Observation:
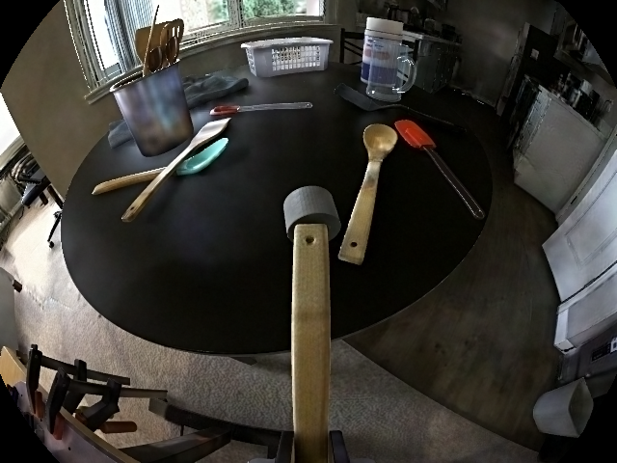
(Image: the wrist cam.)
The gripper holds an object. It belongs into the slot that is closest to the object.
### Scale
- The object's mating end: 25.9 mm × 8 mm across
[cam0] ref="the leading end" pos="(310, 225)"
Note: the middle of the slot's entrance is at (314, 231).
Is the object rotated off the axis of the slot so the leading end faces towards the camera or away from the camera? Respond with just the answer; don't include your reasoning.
away
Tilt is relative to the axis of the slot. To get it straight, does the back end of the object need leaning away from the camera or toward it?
Away from the camera
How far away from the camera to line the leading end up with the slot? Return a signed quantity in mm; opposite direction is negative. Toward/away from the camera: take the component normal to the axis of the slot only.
17.0
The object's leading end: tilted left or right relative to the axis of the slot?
right
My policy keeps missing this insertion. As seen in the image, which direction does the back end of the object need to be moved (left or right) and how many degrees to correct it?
Right, 9.8 degrees
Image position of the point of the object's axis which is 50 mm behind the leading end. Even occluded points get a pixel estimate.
(310, 284)
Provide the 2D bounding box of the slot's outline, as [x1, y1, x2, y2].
[297, 224, 330, 237]
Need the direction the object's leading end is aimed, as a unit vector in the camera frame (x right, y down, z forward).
[0.01, -0.80, 0.61]
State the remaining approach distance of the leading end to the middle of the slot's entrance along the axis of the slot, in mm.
6.6 mm
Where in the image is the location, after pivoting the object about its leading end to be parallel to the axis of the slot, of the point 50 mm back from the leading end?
(323, 283)
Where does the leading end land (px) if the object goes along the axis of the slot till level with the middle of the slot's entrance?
(309, 219)
